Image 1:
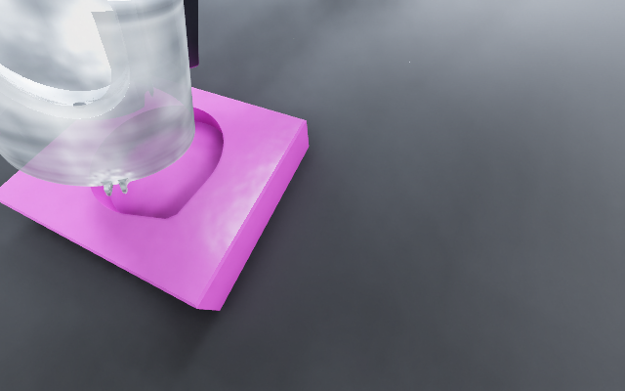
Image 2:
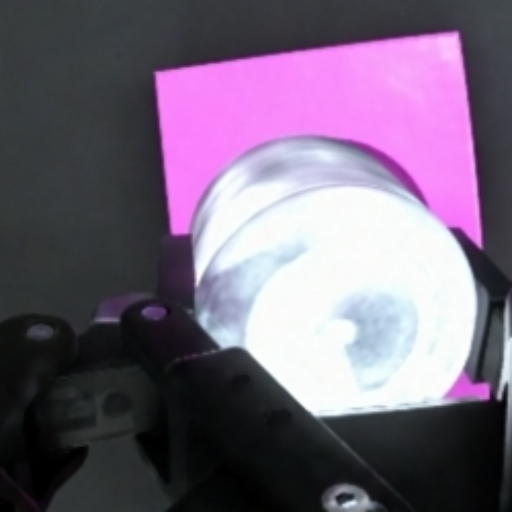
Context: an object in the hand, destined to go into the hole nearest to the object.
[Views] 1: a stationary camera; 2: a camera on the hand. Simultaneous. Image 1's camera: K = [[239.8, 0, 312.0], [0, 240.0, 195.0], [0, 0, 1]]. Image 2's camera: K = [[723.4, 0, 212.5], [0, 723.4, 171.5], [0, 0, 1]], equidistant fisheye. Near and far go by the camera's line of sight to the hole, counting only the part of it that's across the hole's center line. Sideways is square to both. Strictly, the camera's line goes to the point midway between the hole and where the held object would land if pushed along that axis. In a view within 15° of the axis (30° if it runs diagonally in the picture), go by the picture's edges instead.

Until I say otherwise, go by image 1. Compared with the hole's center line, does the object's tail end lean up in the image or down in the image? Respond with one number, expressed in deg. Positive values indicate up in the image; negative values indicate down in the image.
20

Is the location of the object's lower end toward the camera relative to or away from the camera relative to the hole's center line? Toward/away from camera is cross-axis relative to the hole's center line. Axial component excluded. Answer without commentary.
Away

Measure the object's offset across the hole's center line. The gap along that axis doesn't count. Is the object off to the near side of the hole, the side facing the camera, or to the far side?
far

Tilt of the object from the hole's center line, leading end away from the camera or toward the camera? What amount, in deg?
Away, 10 degrees

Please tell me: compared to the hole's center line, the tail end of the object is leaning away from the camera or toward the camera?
Toward

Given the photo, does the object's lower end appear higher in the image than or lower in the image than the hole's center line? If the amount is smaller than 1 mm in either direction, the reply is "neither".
Lower

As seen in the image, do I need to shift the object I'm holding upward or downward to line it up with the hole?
upward
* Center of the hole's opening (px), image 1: (158, 156)
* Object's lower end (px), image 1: (109, 128)
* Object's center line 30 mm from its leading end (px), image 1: (72, 43)
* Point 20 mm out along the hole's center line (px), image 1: (126, 125)
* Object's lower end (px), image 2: (294, 254)
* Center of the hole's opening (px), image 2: (323, 252)
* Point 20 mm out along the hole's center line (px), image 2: (312, 262)
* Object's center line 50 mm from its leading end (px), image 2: (332, 342)
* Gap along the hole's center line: 0.0219 m
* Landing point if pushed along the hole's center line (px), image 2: (308, 244)
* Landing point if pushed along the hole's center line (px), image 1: (147, 161)

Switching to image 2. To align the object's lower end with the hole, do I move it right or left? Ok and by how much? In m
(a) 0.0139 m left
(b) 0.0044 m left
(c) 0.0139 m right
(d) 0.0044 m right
d

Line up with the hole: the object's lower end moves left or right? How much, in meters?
Right, 0.0044 m
